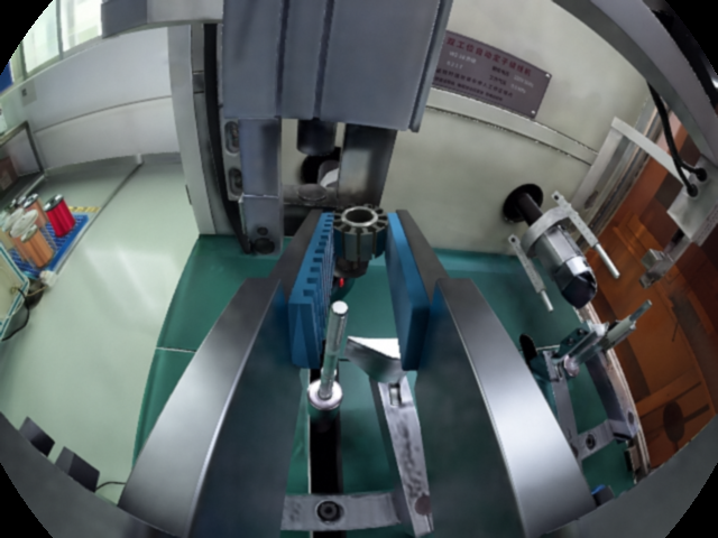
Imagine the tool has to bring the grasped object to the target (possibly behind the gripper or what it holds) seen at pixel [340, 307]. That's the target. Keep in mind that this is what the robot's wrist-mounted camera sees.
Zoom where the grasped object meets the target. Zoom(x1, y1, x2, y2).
zoom(280, 170, 460, 350)
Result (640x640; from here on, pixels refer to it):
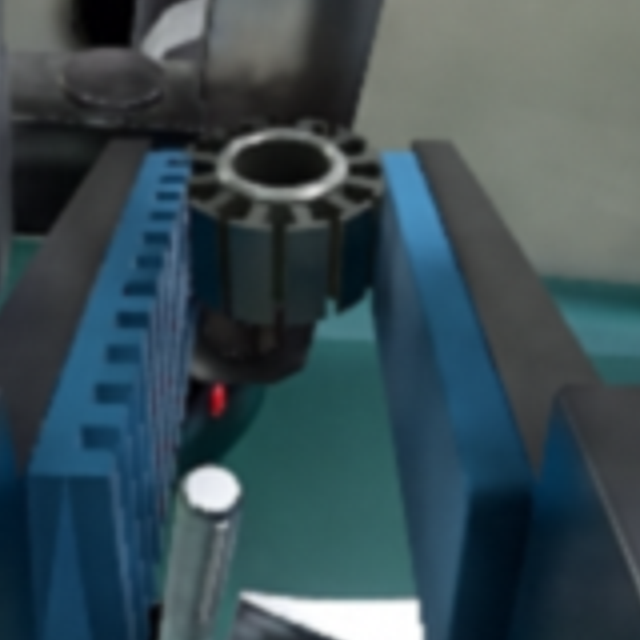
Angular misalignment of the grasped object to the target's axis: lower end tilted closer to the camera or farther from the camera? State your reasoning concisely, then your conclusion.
If it were straight, the grasped object would be seen about 48° from end-on
It's seen about 52° from end-on
Its upper end leans 52 - 48 = 4° farther from the camera, so its lower end points closer to the camera
So: Closer
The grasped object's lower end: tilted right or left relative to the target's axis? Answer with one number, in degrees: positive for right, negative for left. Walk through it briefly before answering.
Lower end at (280, 268)
10 mm back along its center line: (281, 173)
If it were straight, that would be at (299, 180)
The difference has a component of 19.0 px left
At about 12.15 px/mm, that's 19.0 / 12.15 = 1.6 mm
Its upper end leans asin(1.6 / 10) = 9° that way, so its lower end points right
So: 9
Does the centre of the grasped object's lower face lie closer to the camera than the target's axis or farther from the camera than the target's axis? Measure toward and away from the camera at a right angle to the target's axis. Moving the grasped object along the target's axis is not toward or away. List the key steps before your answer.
Lower end at (280, 268), target at (212, 488)
Gap along the axis ≈ 31.7 mm
Pushed straight on, it lands at (237, 474)
Its miss has a component of 18.3 px farther from the camera
Scale that way ≈ 7.31 px/mm
Offset = 18.3 / 7.31 = 2.5 mm
So: Farther
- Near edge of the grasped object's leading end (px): (267, 333)
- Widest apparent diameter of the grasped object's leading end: 196 px
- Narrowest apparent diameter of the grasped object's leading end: 121 px
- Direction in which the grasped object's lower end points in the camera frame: [0.00, 0.73, 0.68]
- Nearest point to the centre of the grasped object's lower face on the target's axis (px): (249, 282)
